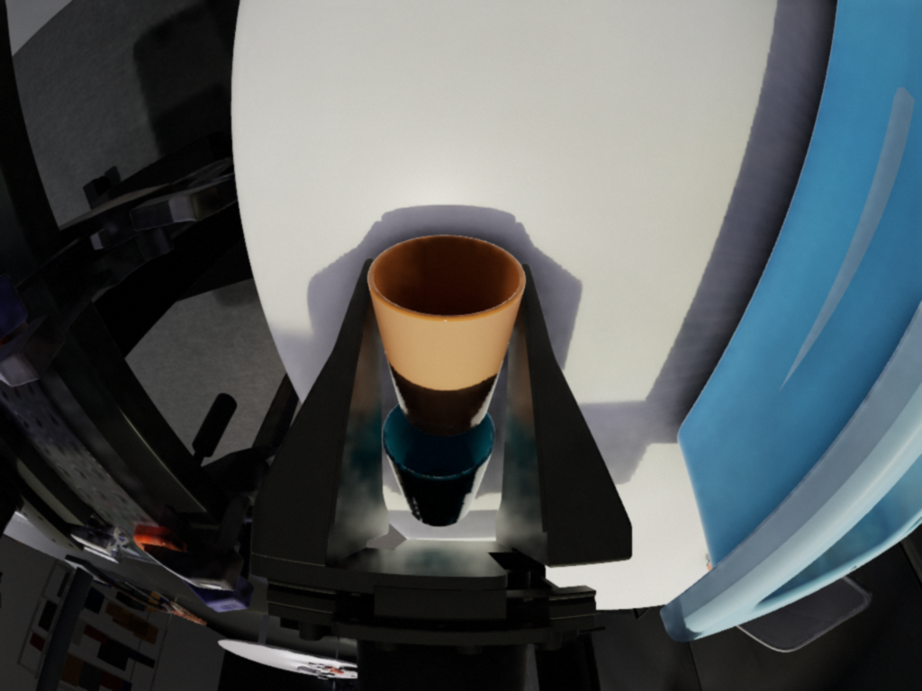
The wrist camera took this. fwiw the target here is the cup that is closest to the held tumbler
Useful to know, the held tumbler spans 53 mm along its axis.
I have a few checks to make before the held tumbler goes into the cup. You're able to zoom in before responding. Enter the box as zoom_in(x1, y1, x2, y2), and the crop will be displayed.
zoom_in(270, 170, 600, 500)
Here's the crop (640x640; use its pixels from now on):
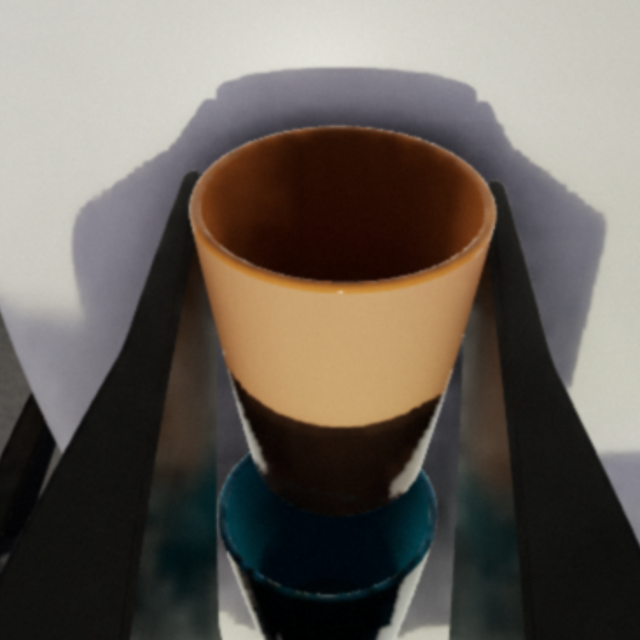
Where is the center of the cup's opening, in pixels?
[327, 506]
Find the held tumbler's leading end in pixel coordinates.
[338, 449]
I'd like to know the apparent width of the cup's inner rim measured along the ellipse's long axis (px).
205
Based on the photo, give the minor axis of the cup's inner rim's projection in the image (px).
162
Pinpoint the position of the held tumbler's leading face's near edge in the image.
[338, 519]
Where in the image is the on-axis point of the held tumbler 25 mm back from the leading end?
[339, 346]
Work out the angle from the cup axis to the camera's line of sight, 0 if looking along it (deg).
37.1
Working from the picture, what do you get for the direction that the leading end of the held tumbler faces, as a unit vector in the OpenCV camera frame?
[-0.04, 0.74, 0.67]
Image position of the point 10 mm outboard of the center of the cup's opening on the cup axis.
[327, 471]
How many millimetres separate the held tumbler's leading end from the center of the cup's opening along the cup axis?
11.6 mm
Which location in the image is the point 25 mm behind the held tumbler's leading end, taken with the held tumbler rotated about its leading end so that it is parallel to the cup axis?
[339, 343]
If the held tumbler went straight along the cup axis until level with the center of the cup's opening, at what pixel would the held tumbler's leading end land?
[337, 490]
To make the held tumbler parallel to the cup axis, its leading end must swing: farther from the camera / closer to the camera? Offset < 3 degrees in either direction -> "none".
none
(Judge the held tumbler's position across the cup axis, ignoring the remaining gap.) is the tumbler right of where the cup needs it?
yes
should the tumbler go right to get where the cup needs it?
no
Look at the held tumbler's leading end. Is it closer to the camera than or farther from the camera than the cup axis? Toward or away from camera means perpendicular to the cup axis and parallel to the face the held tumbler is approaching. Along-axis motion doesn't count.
Farther
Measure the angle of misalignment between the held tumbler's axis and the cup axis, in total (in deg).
1.3
